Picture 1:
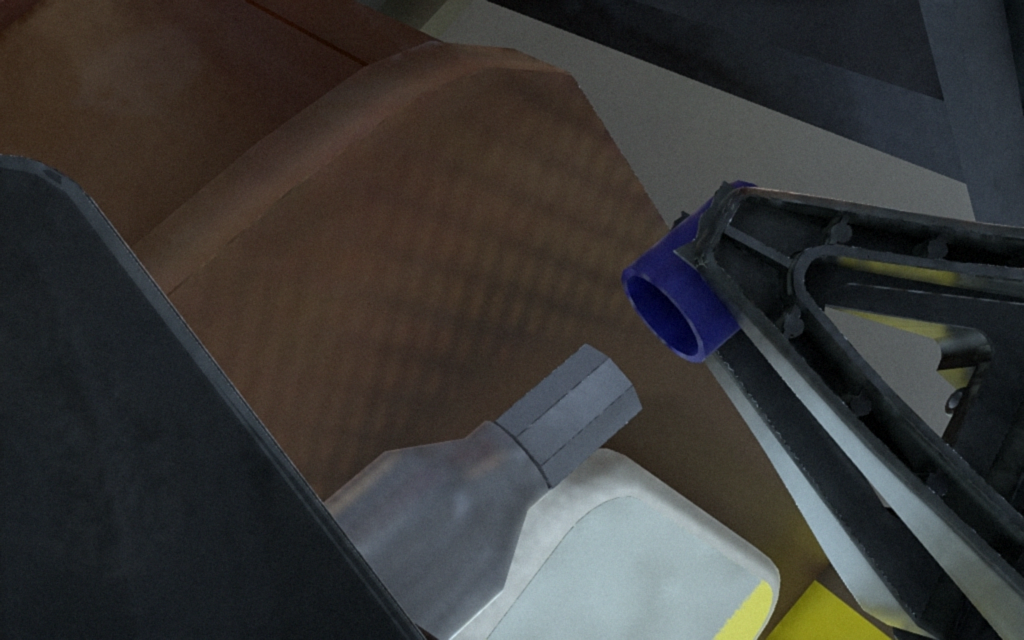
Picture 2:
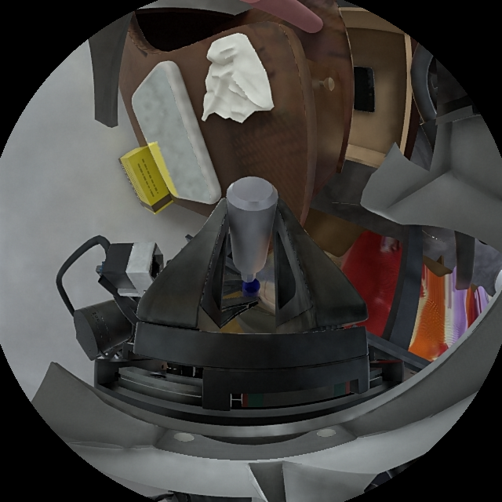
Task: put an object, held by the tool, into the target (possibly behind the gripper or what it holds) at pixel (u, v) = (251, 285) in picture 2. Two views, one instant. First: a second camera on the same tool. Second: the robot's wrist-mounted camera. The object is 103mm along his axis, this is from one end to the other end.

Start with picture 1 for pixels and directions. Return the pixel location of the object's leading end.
(609, 379)

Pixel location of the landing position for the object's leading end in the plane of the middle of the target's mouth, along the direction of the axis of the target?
(664, 333)

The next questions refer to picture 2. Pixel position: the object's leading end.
(248, 276)

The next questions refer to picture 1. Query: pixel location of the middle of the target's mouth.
(662, 315)

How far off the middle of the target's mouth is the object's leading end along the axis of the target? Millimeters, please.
11 mm

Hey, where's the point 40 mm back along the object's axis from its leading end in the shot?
(406, 557)

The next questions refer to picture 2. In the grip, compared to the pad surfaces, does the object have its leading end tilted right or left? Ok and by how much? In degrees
right, 1 deg

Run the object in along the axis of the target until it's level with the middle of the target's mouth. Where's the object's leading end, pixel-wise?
(248, 281)

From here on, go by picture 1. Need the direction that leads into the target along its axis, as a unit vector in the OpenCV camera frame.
[0.76, -0.61, 0.20]

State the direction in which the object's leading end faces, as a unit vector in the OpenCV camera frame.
[0.74, -0.61, 0.28]

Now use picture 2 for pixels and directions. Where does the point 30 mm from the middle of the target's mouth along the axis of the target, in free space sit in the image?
(252, 269)

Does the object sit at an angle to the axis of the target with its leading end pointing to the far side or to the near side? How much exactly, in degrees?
far side, 5 deg

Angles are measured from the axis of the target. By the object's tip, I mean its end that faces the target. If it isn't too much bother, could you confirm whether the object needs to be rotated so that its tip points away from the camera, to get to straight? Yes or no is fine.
No

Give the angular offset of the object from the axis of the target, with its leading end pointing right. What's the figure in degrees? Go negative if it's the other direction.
0

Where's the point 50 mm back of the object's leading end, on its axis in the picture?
(249, 247)

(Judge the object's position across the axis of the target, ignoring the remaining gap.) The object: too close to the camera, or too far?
Too far

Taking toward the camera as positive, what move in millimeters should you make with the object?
4 mm

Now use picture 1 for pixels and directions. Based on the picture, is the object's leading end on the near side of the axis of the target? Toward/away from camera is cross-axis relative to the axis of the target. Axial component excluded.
no

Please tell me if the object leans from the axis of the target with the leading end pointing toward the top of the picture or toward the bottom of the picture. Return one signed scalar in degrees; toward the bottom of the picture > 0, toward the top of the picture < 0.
-1
